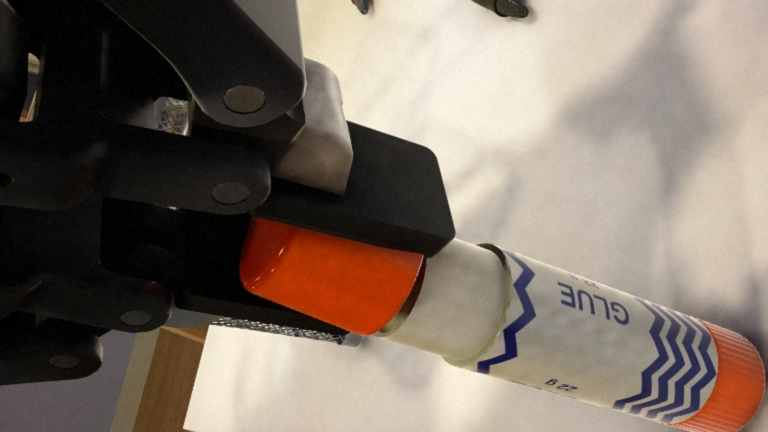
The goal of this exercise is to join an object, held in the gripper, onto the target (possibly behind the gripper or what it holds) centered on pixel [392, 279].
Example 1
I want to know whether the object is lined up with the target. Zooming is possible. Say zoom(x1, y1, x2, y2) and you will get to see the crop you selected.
zoom(250, 130, 500, 380)
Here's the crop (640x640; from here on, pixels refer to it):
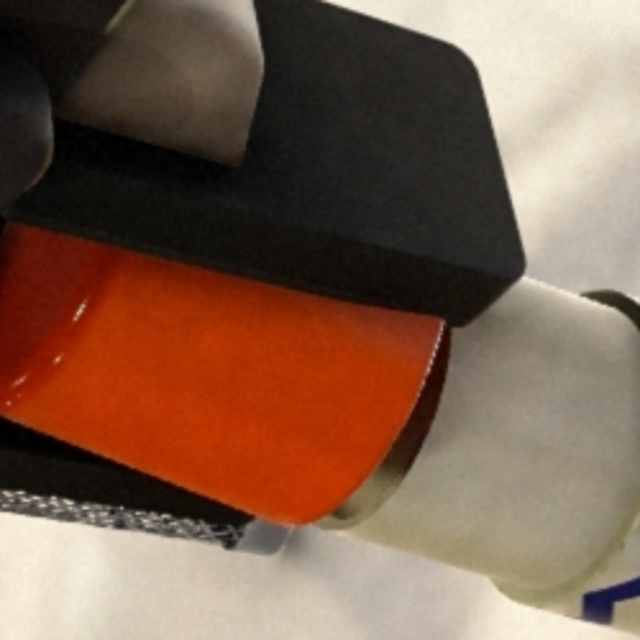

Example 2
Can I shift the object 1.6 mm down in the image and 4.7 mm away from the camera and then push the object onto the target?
No. Tilt the object's tail end 4° down in the image and 3° toward the camera, pivoting on its leading end. Then make that move, and push it straight on.

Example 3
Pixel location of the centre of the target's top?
x=364, y=381

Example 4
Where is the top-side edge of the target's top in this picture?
x=410, y=236

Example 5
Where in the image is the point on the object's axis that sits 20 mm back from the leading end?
x=110, y=253

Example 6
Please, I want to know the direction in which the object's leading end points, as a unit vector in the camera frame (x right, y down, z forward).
[0.83, 0.38, 0.40]

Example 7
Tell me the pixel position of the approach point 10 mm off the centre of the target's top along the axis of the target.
x=252, y=346

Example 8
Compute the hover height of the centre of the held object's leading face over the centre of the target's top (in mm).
4.7 mm

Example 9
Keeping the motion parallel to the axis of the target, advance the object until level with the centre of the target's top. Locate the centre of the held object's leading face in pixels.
x=399, y=370

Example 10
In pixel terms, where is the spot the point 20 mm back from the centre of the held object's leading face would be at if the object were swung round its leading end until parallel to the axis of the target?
x=107, y=275

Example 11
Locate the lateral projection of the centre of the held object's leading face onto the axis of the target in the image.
x=312, y=365
